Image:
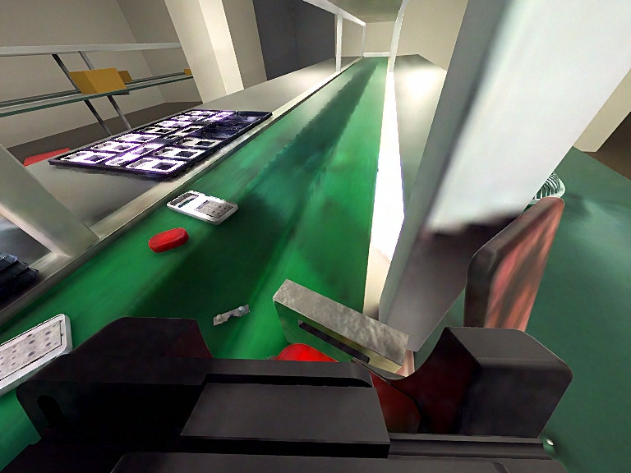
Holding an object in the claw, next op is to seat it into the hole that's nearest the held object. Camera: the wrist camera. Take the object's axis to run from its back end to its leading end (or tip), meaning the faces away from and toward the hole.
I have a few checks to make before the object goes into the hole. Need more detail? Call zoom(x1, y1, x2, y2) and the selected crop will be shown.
zoom(270, 290, 410, 430)
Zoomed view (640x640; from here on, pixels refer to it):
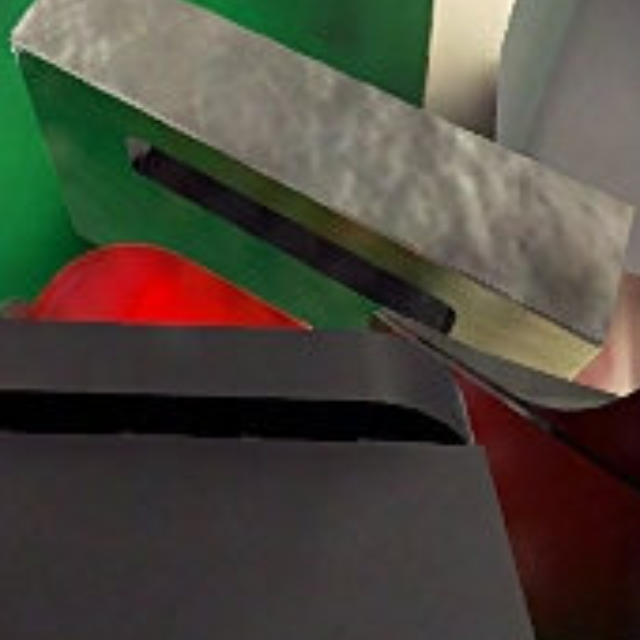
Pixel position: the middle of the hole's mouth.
(279,232)
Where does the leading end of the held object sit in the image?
(246,307)
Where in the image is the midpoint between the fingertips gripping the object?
(192,329)
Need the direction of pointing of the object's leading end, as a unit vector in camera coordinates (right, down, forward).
[0.45, -0.47, 0.76]
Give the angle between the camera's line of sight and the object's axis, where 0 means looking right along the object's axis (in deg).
64°
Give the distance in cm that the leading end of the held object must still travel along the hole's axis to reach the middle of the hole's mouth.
1.2 cm
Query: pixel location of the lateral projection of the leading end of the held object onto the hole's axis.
(245,307)
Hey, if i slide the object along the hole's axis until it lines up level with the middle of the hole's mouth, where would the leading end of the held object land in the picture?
(280,232)
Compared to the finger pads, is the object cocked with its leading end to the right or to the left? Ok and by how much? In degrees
Unclear from this view: somewhere between 14° left and 34° right. A closer look or another angle would help.
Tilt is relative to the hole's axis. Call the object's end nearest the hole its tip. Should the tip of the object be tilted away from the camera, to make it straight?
No
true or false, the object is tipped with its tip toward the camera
false
